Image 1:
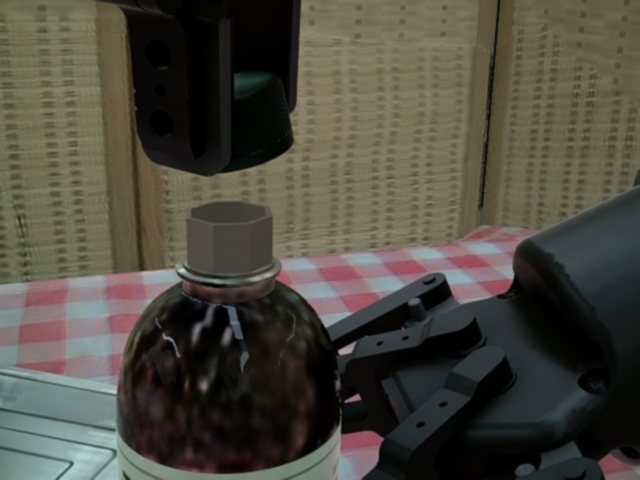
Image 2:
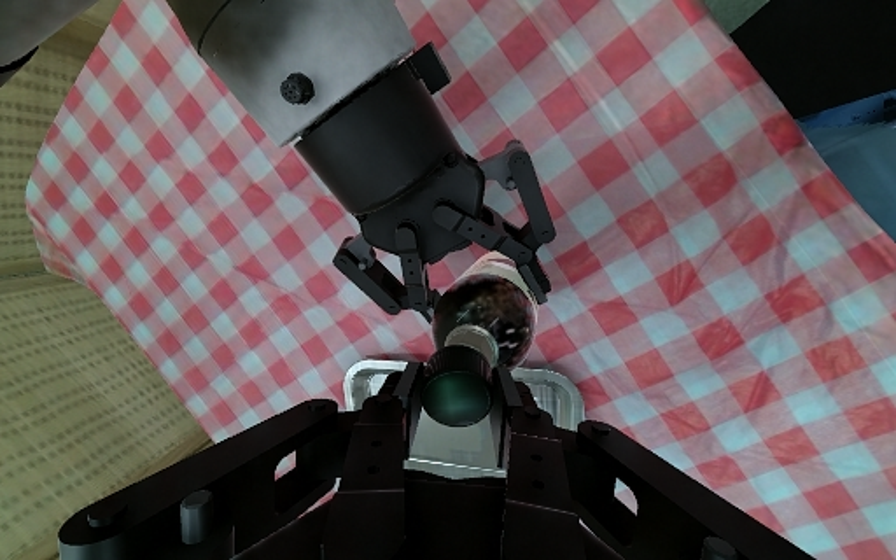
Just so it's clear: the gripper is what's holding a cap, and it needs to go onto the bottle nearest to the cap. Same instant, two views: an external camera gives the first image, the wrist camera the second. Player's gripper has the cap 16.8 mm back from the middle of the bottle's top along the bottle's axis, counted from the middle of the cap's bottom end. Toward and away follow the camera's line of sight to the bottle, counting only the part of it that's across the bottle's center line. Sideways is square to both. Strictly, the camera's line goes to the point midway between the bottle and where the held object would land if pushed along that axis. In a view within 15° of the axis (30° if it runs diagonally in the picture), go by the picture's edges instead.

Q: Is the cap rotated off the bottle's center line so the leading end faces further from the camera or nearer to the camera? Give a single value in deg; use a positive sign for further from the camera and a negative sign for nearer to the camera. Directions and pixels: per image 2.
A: -3.9
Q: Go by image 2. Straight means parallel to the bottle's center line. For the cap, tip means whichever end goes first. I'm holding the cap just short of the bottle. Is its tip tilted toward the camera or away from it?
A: Toward the camera.
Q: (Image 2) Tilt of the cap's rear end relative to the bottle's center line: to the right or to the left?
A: Right
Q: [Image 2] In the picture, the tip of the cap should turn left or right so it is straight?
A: right
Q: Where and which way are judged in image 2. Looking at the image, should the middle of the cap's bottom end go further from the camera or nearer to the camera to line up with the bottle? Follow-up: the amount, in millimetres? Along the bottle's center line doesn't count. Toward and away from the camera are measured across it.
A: 3.4 mm further
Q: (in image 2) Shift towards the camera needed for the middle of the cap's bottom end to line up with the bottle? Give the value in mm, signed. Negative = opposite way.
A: -3.4
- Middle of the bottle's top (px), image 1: (228, 212)
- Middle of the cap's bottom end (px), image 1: (238, 151)
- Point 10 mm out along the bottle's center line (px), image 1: (227, 175)
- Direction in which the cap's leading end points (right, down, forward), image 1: [0.19, 0.89, 0.42]
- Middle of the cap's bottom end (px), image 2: (458, 373)
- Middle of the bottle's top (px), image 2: (464, 363)
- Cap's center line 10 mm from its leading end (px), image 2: (457, 388)
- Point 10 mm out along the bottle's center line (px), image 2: (460, 373)
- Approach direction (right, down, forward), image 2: [0.25, -0.22, 0.94]
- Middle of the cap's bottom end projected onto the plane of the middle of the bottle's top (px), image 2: (466, 357)
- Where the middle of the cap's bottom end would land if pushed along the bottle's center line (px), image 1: (239, 214)
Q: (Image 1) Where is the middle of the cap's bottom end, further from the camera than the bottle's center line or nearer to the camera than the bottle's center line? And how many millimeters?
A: 2.0 mm nearer
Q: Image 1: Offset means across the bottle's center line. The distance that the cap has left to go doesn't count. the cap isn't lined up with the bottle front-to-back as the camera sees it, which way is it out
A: forward, toward the camera
